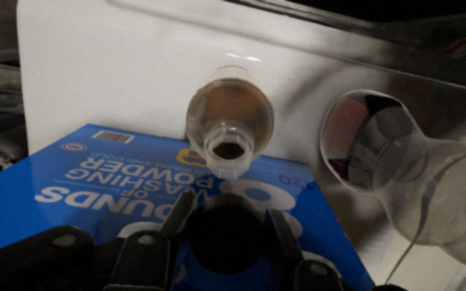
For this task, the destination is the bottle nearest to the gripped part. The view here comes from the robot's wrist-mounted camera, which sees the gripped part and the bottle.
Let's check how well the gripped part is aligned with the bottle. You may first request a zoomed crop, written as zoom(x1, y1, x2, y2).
zoom(160, 101, 350, 291)
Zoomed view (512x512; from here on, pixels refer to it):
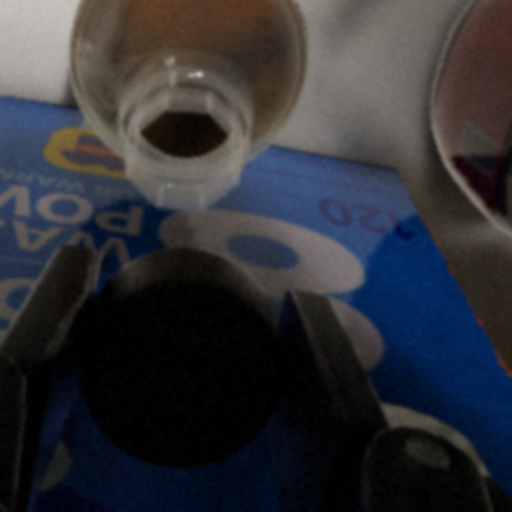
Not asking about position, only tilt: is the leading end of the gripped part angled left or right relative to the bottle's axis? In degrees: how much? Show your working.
Leading end at (182, 336)
10 mm back along its center line: (182, 369)
If it were straight, that would be at (181, 381)
The difference has a component of 0.9 px right
At about 6.89 px/mm, that's 0.9 / 6.89 = 0.1 mm
Its rear end leans asin(0.1 / 10) = 1° that way, so its leading end points left
Answer: 1° left
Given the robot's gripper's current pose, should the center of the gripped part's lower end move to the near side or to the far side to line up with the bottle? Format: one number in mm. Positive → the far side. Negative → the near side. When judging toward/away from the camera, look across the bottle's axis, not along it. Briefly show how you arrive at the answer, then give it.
Leading end at (182, 336), bottle at (184, 159)
Gap along the axis ≈ 35.9 mm
Pushed straight on, it lands at (187, 222)
Its miss has a component of 62.6 px to the far side
Scale that way ≈ 4.41 px/mm
Offset = 62.6 / 4.41 = 14.2 mm
Answer: -14.2
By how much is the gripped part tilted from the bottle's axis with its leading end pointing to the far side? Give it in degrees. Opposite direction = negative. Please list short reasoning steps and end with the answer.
If it were straight, the gripped part would be seen about 39° from end-on
It's seen about 27° from end-on
Its rear end leans 39 - 27 = 12° to the near side, so its leading end points to the far side
Answer: 12
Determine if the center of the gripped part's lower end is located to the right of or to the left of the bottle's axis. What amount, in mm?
1.3 mm right
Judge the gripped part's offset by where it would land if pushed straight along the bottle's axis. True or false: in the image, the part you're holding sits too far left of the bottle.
False
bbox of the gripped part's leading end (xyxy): [88, 247, 276, 422]
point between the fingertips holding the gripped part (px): (186, 320)
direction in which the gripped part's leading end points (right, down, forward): [-0.01, -0.17, 0.99]
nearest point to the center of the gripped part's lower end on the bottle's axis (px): (178, 259)
